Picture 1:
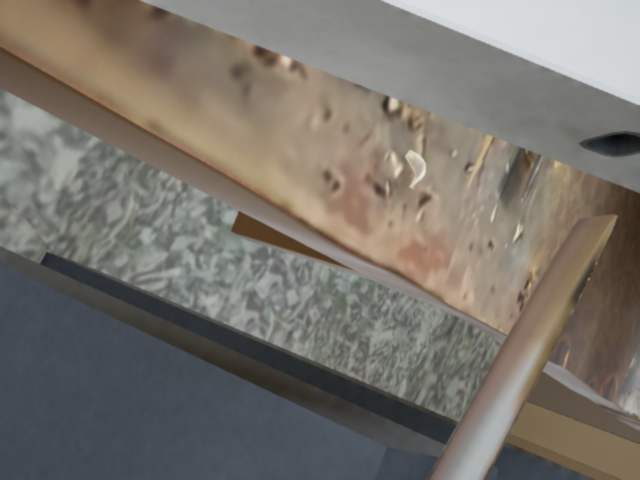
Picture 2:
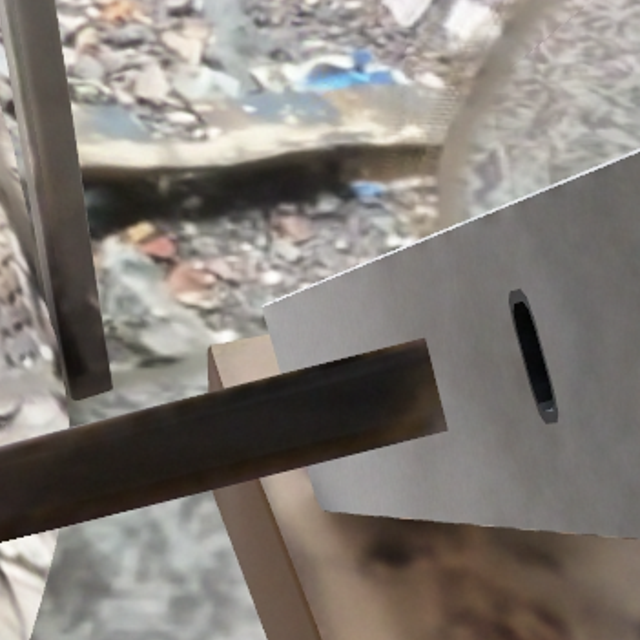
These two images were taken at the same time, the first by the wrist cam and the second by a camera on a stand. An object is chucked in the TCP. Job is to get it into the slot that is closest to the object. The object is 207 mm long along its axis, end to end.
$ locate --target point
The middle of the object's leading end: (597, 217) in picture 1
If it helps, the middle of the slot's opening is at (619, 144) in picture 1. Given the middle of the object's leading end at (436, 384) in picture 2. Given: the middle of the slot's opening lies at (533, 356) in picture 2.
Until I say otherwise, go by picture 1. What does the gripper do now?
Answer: Swing the object's back end 10° right and 7° farther from the camera, pivoting on its leading end. Then push it straight in.
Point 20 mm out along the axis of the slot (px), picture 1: (572, 295)
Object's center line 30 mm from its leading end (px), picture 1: (482, 429)
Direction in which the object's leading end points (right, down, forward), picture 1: [0.51, -0.85, 0.12]
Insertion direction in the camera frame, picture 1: [0.32, -0.95, 0.06]
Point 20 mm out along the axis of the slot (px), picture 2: (333, 415)
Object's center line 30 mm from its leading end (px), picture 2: (122, 463)
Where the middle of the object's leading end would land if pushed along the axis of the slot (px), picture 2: (533, 355)
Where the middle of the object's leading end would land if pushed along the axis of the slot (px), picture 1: (620, 144)
